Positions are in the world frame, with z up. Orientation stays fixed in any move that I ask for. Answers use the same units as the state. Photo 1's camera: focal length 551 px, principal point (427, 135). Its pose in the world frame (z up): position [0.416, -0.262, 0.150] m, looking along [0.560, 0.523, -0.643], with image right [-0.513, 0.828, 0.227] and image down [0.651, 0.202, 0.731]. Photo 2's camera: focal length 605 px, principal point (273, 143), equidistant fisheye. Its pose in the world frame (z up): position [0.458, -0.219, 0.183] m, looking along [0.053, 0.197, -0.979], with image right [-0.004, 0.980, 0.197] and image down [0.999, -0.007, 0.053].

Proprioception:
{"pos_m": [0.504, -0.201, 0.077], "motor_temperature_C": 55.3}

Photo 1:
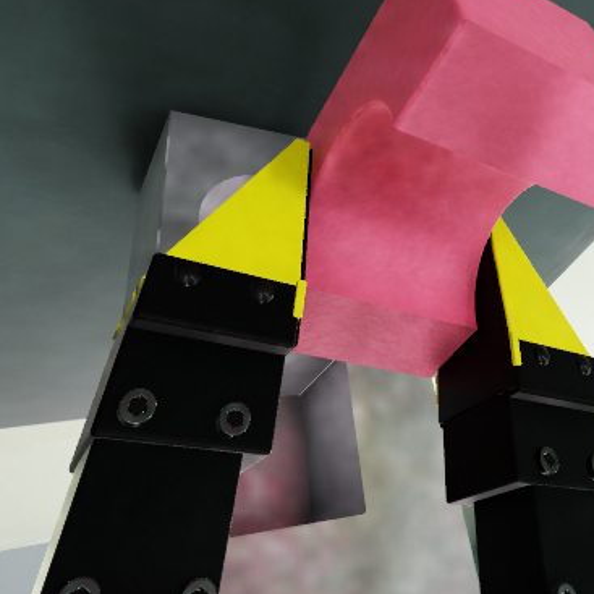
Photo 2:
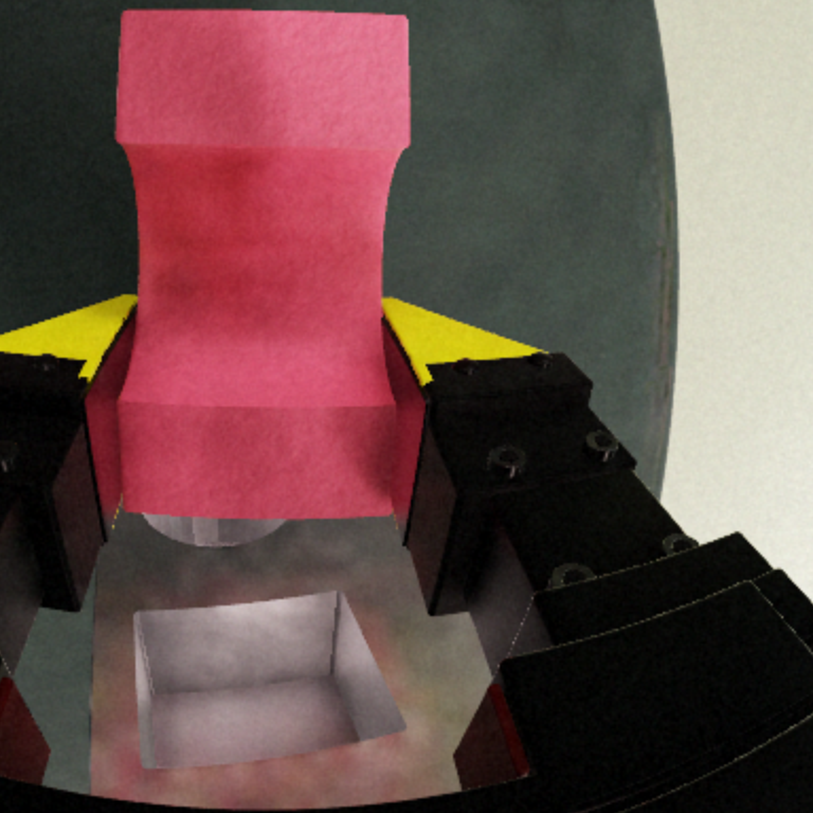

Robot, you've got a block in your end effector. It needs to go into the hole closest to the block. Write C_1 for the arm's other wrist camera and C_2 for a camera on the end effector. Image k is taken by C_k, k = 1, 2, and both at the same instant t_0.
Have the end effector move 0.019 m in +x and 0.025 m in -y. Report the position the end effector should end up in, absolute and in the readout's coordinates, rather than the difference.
[0.523, -0.226, 0.077]
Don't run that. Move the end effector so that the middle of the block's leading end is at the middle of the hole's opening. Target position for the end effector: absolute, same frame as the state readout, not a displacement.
[0.544, -0.205, 0.096]
